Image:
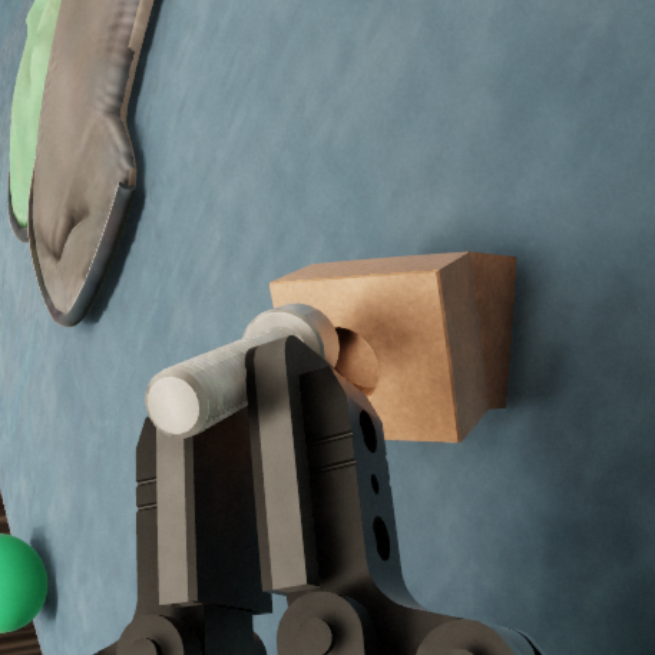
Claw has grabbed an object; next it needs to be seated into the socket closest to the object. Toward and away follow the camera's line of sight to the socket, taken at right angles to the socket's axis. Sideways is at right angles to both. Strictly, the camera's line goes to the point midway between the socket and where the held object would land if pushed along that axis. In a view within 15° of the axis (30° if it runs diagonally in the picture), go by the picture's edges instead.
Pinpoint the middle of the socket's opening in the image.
(341, 366)

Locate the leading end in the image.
(300, 344)

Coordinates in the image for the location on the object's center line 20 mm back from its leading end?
(258, 364)

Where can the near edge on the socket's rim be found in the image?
(371, 348)

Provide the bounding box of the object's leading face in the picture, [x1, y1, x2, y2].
[260, 302, 341, 386]

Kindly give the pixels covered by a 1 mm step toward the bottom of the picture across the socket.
4.9

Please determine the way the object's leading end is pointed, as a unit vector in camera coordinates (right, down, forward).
[0.37, -0.26, 0.89]

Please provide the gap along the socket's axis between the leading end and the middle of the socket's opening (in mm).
14.5

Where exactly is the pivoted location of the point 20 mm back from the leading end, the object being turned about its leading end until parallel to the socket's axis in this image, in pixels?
(241, 379)

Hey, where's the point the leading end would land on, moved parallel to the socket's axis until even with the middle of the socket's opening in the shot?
(335, 323)

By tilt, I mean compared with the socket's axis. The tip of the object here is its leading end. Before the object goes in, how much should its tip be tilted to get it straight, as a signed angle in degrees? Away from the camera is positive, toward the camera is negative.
-13°

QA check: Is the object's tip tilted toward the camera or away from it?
The tip is tilted 13° away from the camera.

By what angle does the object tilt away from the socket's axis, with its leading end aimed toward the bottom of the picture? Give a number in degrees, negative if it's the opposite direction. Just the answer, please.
1

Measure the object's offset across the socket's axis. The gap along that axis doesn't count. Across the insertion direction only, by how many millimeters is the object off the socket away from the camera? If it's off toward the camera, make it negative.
-4.5 mm

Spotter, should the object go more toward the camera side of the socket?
No

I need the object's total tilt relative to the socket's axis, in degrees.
13
